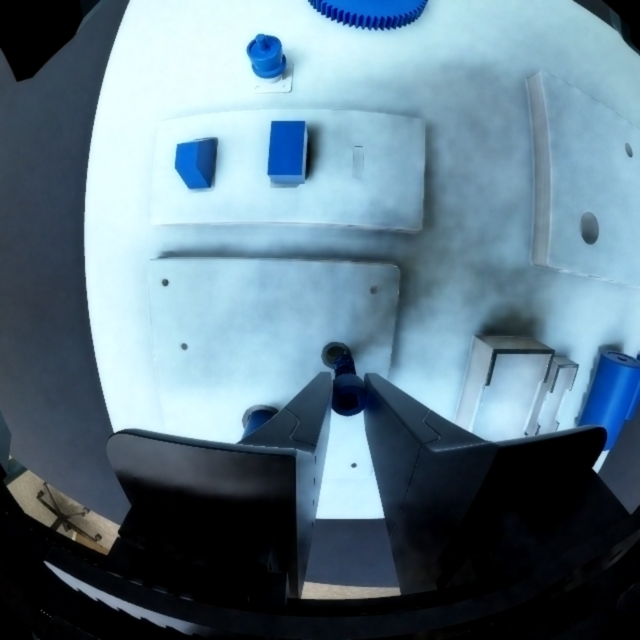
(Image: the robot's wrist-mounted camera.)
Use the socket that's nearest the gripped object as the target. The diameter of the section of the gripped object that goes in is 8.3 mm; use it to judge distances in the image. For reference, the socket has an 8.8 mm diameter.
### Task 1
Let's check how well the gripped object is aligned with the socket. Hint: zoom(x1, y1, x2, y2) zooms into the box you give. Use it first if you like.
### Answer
zoom(280, 320, 380, 420)
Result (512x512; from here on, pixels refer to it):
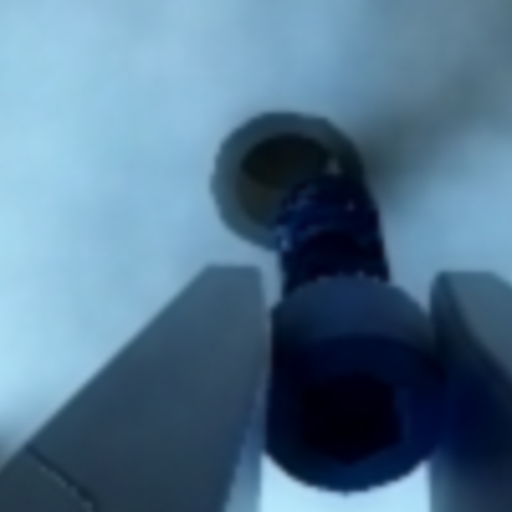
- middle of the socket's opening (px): (288, 183)
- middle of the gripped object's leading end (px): (327, 217)
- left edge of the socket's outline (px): (235, 190)
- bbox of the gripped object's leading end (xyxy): [275, 171, 378, 262]
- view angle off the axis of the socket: 21°
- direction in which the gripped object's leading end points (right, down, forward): [0.01, -0.34, 0.94]
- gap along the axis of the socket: 4.5 mm
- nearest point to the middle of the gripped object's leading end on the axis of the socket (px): (290, 203)
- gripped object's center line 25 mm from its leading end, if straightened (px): (350, 360)
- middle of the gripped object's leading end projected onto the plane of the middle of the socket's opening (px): (323, 197)

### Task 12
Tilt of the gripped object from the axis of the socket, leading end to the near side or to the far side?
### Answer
near side

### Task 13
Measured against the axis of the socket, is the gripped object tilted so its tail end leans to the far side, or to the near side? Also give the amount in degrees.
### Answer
far side, 5°

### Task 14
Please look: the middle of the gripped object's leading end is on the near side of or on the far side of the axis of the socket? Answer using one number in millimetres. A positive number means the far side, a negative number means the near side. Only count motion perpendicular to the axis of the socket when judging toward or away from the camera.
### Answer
1.6

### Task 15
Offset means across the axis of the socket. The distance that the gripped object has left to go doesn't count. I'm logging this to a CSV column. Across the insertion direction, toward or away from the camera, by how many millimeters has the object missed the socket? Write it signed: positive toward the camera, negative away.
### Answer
-1.6
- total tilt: 5°
